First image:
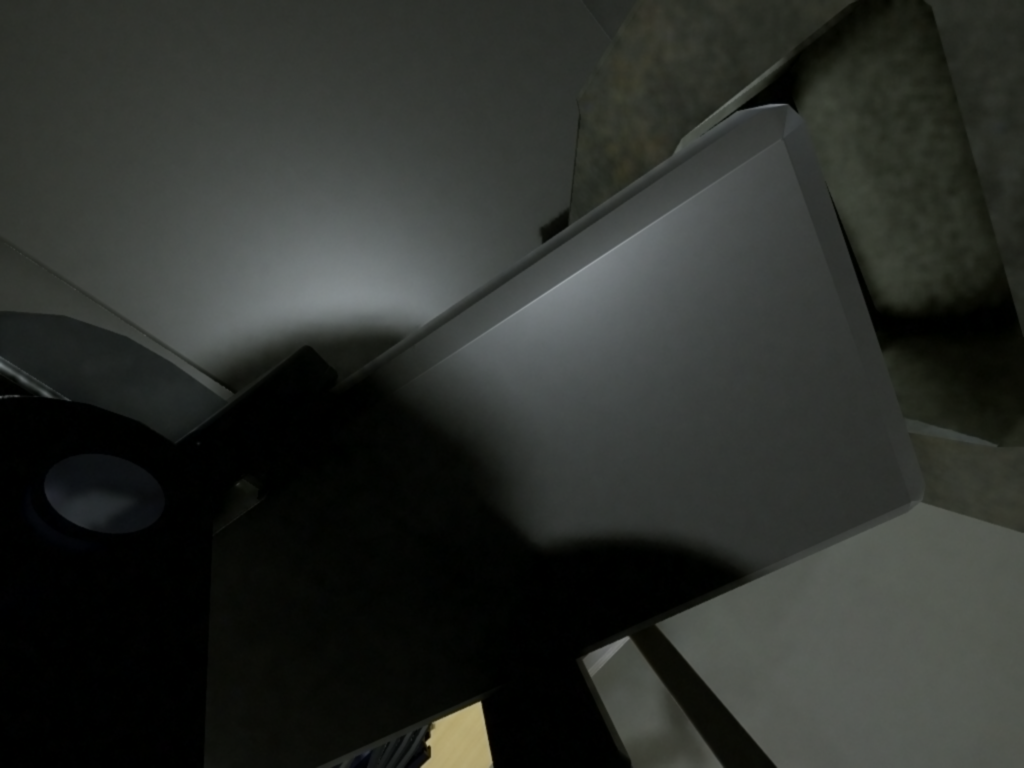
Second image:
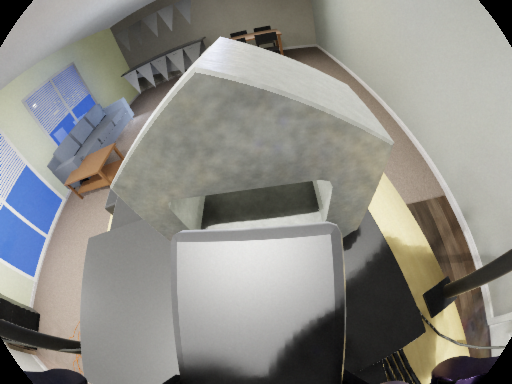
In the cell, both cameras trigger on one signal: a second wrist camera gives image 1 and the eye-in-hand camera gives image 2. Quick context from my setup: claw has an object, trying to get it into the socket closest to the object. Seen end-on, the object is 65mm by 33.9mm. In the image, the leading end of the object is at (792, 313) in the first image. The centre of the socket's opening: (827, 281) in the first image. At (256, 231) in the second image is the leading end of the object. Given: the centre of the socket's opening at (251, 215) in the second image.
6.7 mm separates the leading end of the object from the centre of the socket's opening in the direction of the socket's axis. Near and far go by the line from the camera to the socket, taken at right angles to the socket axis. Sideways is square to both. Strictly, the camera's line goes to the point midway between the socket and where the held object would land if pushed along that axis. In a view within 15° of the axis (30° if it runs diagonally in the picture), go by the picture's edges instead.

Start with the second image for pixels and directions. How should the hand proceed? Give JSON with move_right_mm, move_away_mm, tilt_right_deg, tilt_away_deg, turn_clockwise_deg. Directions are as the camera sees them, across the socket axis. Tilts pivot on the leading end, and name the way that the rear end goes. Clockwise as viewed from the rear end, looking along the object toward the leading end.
{"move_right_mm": -1.7, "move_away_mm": -1.8, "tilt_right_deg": -1, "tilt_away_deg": -19, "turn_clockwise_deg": -1}
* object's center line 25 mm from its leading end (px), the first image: (660, 387)
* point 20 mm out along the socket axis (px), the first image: (748, 353)
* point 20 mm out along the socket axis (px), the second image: (252, 260)
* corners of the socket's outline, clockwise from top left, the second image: (163, 201), (334, 178), (325, 224), (198, 238)
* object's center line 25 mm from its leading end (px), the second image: (258, 290)
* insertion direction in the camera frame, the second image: [-0.02, -0.79, 0.61]
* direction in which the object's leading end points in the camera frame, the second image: [-0.04, -0.95, 0.31]
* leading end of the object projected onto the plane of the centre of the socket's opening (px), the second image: (255, 217)
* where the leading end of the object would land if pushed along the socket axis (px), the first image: (817, 290)
